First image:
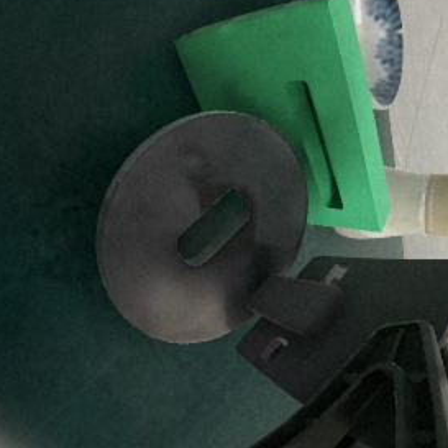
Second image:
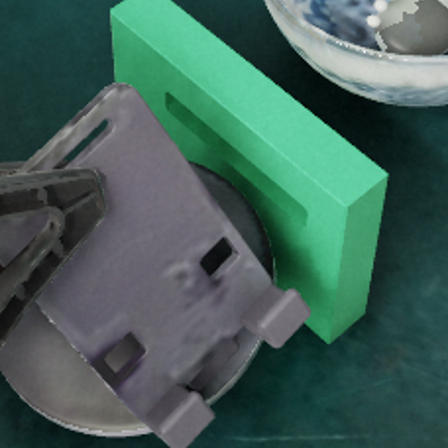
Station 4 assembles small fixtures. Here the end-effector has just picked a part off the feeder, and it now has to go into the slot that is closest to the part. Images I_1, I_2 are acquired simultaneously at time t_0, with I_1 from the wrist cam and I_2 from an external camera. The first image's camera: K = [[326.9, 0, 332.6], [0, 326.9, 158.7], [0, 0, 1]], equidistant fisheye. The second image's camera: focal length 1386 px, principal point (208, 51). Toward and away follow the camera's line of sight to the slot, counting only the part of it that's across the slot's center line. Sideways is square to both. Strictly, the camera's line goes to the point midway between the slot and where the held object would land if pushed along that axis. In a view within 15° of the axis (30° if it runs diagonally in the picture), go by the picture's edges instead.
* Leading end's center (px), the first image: (297, 163)
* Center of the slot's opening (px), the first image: (316, 152)
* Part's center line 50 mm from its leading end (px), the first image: (207, 248)
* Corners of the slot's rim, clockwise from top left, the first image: (283, 82), (306, 79), (344, 210), (325, 207)
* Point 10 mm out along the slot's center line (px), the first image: (306, 167)
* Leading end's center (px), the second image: (232, 186)
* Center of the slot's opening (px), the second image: (233, 157)
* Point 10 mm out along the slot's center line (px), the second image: (209, 175)
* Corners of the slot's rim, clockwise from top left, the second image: (165, 89), (308, 210), (306, 229), (165, 109)
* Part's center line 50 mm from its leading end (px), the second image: (115, 303)
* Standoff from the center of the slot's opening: 3.3 mm
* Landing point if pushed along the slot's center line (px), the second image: (240, 180)
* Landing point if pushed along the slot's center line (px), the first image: (301, 158)
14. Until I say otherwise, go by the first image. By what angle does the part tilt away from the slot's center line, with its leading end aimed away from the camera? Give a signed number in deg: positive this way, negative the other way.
-11
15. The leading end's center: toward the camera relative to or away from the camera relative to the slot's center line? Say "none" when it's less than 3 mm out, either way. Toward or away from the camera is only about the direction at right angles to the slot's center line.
Away
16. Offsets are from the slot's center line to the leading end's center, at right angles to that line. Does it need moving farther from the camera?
No.
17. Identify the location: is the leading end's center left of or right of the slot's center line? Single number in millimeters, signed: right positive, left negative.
-3.8
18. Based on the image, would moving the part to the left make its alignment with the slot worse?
Yes
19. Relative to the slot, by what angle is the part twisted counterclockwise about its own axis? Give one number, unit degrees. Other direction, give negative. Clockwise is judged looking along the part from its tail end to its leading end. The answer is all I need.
-1
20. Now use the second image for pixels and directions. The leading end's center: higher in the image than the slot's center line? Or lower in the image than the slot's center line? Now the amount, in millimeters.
Lower, 6.7 mm
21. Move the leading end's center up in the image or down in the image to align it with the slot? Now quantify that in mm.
Up, 6.7 mm
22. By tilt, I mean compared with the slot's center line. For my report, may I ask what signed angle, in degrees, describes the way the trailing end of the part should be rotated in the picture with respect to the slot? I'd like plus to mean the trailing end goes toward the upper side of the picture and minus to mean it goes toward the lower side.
+8°
